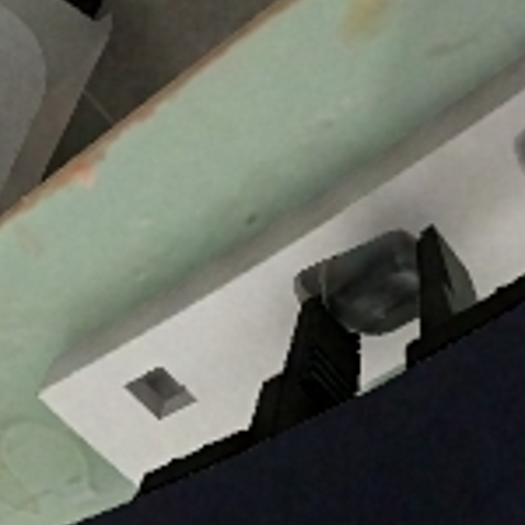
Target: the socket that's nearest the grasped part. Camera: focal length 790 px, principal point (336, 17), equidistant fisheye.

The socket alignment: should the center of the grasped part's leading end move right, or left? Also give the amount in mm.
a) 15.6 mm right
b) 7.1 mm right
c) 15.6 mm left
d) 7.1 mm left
d
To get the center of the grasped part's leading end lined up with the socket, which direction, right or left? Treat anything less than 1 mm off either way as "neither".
left
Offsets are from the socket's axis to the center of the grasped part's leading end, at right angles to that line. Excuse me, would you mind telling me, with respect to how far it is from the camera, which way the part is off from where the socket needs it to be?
Too near the camera
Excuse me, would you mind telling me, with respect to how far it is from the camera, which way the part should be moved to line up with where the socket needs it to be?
Farther from the camera
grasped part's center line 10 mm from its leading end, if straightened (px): (377, 289)
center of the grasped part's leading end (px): (376, 267)
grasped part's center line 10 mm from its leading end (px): (381, 292)
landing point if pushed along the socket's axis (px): (375, 252)
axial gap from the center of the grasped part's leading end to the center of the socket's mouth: 7.6 mm
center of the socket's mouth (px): (348, 287)
